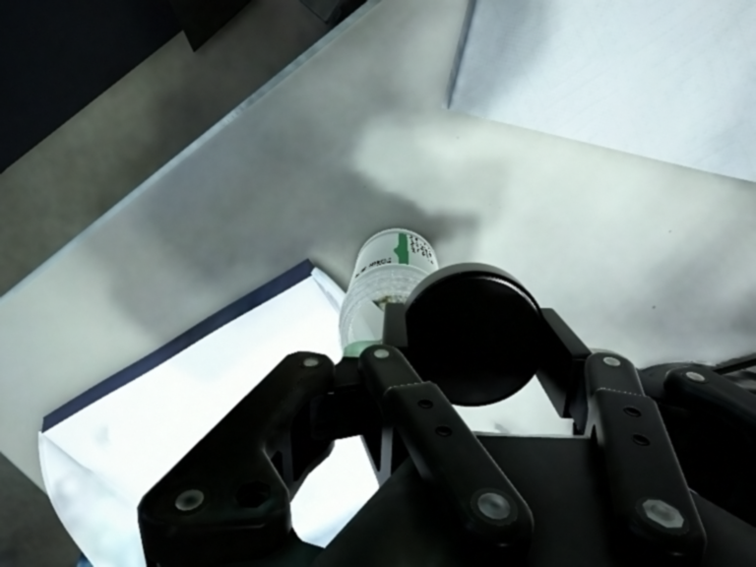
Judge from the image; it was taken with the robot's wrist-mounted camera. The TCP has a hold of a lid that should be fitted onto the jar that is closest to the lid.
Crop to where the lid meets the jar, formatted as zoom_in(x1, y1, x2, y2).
zoom_in(250, 20, 700, 470)
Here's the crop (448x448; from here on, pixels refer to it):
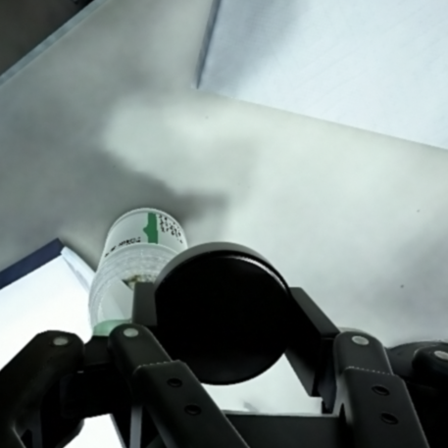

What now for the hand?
Tilt the lid's back end 3° further from the camera, pivoting on its leading end. Shift the lid 27.5 mm to the left and 3.9 mm further from the camera. Then slide it straight on.
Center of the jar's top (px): x=144, y=319
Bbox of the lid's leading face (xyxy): [148, 241, 286, 369]
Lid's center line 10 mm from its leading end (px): x=220, y=318
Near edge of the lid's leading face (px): x=208, y=242
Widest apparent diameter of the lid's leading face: 138 px
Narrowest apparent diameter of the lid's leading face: 126 px
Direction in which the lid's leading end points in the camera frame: [0.05, -0.27, 0.96]
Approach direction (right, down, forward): [0.05, -0.32, 0.95]
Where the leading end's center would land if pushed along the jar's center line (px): x=214, y=300
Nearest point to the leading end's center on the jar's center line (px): x=144, y=327
